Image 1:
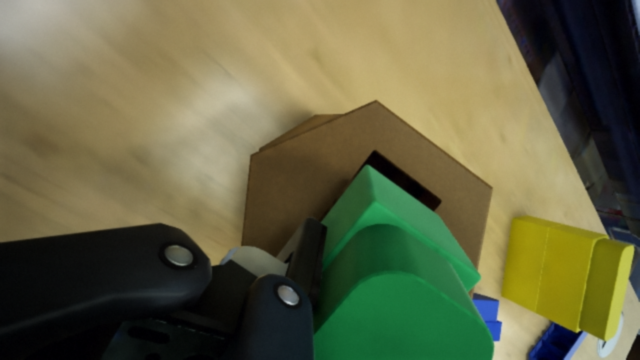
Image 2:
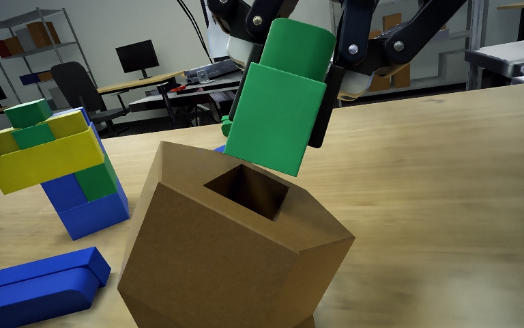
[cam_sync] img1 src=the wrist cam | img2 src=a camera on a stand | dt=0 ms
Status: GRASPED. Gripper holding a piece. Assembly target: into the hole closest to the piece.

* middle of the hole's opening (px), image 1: [356, 238]
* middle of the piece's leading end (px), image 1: [347, 257]
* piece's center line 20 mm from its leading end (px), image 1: [347, 289]
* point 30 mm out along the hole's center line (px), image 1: [353, 264]
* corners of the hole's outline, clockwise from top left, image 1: [374, 148], [442, 200], [339, 322], [277, 272]
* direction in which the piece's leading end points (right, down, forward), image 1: [0.10, -0.26, 0.96]
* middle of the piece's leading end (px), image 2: [266, 162]
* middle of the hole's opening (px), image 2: [255, 186]
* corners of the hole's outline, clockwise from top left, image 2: [202, 185], [241, 163], [289, 187], [276, 222]
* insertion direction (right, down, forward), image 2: [-0.41, 0.89, 0.20]
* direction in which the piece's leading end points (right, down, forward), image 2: [-0.30, 0.95, 0.07]
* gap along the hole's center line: 12.7 mm
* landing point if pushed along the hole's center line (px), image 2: [256, 184]
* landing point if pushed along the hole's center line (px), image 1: [349, 247]
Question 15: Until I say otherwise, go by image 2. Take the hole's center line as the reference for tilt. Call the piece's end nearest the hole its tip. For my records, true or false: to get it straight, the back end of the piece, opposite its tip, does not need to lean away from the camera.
True
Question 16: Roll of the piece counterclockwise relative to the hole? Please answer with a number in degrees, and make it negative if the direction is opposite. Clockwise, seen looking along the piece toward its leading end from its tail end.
1.1
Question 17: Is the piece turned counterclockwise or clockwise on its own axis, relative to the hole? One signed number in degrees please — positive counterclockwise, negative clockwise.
1.1
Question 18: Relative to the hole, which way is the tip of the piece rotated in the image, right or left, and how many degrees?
Right, 7.2 degrees
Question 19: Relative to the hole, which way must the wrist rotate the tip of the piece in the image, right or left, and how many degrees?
Left, 7.2 degrees
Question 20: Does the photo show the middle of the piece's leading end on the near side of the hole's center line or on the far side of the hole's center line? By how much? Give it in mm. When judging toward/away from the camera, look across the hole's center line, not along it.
far side, 4.5 mm
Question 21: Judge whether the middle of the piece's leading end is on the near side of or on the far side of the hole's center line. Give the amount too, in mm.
far side, 4.5 mm
